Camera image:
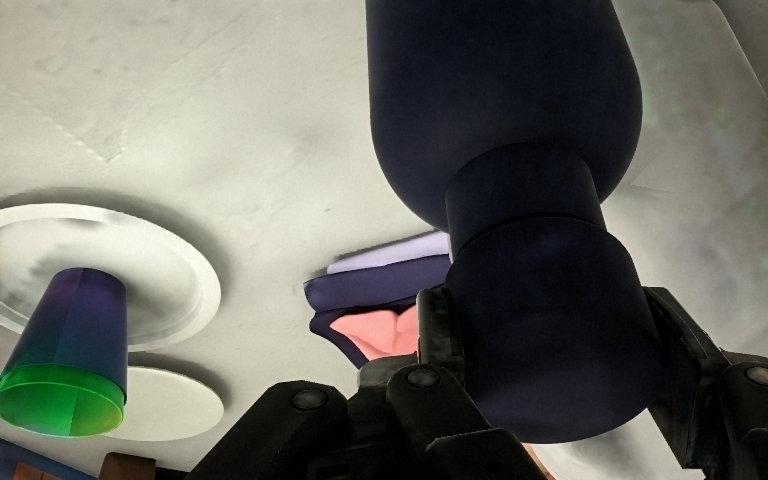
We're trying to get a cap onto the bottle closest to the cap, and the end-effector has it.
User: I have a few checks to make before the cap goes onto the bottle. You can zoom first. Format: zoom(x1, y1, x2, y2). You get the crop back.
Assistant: zoom(390, 130, 700, 440)
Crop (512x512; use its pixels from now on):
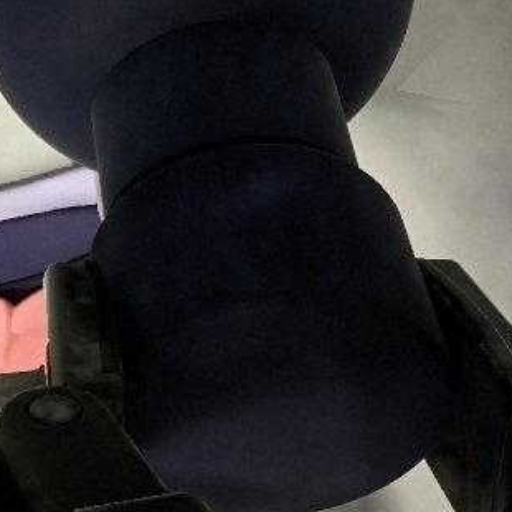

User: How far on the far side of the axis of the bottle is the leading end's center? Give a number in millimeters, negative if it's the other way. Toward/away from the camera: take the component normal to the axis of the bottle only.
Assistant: -2.3

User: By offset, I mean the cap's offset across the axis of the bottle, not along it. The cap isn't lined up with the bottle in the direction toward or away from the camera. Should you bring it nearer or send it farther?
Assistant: Farther

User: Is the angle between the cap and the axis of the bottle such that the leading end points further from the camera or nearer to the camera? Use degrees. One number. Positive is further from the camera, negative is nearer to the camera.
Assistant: +10

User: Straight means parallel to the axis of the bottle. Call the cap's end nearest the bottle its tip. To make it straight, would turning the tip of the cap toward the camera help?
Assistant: Yes

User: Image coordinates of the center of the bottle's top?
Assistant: (234, 218)

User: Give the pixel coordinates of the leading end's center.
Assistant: (243, 259)

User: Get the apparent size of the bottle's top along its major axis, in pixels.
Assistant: 263

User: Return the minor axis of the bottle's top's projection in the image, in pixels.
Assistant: 149

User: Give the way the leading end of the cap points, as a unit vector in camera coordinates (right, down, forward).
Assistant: [0.00, -0.67, 0.74]

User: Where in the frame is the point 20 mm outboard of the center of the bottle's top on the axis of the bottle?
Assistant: (258, 341)

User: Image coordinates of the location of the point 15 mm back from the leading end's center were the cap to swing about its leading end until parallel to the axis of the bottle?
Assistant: (262, 355)

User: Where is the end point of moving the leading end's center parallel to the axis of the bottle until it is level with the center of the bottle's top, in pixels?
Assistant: (233, 209)
